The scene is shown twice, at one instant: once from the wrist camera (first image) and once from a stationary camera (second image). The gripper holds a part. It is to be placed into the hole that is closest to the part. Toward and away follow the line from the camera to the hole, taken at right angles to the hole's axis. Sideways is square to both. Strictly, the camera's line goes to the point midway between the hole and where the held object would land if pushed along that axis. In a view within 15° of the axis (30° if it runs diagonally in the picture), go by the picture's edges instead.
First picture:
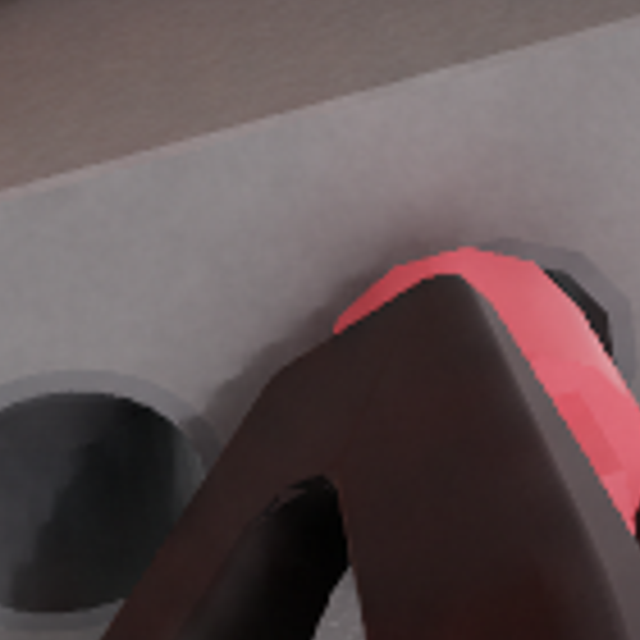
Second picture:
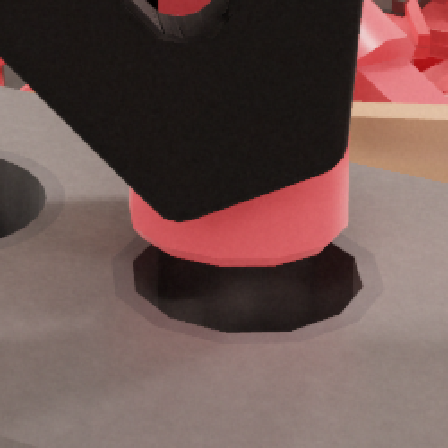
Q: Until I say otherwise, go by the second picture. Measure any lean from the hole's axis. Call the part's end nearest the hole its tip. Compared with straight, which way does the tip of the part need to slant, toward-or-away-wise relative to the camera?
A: Away from the camera
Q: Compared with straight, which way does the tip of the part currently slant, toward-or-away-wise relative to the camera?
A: Toward the camera
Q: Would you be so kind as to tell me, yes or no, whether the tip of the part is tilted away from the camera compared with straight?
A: No
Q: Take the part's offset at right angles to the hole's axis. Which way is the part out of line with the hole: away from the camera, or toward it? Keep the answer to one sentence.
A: It is out of line away from the camera.
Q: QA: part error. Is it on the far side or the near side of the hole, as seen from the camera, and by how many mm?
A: Far side, 4.2 mm
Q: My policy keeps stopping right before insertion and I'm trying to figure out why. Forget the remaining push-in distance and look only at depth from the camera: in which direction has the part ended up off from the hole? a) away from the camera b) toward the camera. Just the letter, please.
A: a
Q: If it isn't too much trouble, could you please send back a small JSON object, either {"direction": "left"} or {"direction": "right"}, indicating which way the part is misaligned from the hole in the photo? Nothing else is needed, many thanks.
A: {"direction": "left"}
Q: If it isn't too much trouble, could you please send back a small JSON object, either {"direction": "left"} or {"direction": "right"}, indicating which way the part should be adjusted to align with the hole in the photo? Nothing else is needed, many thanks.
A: {"direction": "right"}
